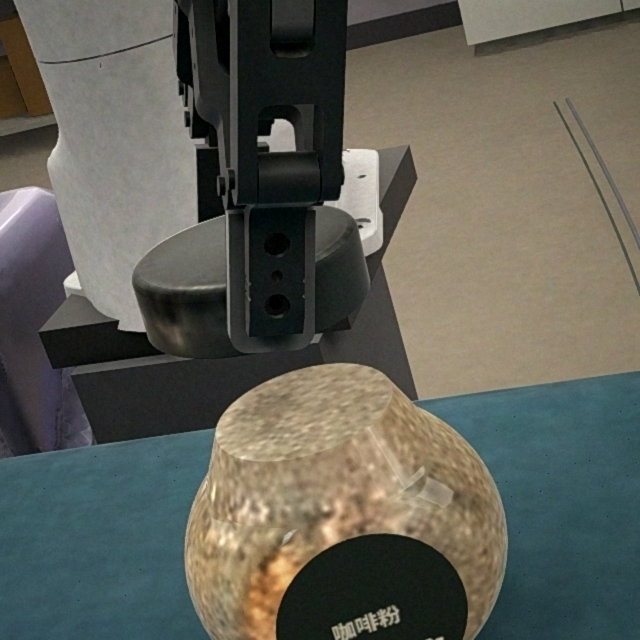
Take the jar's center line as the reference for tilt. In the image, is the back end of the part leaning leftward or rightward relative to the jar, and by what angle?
Rightward, 3°

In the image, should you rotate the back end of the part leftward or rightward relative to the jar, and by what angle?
Leftward, 3°

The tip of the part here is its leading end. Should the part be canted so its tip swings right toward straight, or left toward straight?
Right

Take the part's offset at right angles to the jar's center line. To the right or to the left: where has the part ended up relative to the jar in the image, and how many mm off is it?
To the left, 3.4 mm

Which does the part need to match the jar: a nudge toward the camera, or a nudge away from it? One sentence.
It needs a nudge toward the camera.

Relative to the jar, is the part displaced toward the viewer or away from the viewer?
Away from the viewer

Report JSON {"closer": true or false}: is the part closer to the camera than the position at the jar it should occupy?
{"closer": false}
